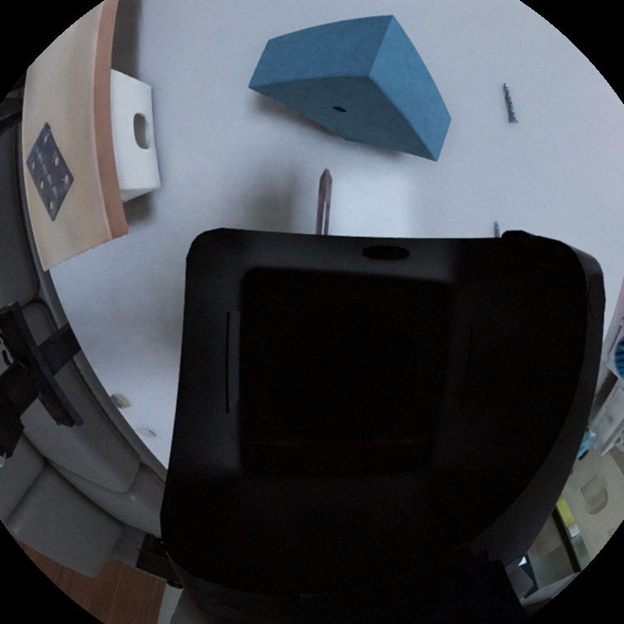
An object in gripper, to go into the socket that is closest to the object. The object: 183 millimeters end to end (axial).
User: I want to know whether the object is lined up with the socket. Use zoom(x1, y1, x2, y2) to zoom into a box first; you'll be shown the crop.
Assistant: zoom(240, 70, 410, 240)
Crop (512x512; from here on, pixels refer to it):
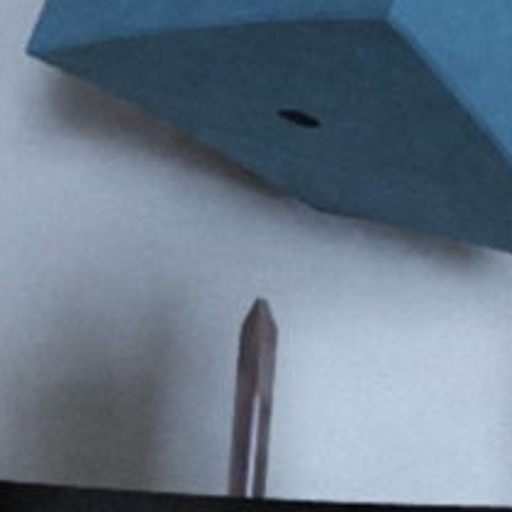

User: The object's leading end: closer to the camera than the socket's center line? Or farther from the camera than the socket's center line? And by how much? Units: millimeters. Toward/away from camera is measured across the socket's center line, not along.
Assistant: 4.5 mm closer

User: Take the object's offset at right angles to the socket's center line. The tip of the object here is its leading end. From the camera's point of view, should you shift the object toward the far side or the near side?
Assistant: The far side
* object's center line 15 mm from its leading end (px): (253, 409)

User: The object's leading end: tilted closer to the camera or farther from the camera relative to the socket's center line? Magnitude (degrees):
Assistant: 8° farther

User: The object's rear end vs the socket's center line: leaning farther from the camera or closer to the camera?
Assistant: closer
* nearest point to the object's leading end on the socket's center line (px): (236, 293)
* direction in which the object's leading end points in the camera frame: [0.07, -0.94, -0.32]
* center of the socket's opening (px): (299, 118)

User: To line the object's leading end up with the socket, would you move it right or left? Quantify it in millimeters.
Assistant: 3.3 mm left

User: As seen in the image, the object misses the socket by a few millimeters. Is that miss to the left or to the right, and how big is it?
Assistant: To the right, 3.3 mm
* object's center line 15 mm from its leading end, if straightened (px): (225, 404)
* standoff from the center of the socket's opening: 27.3 mm
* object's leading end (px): (261, 298)
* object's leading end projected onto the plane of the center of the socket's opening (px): (326, 116)
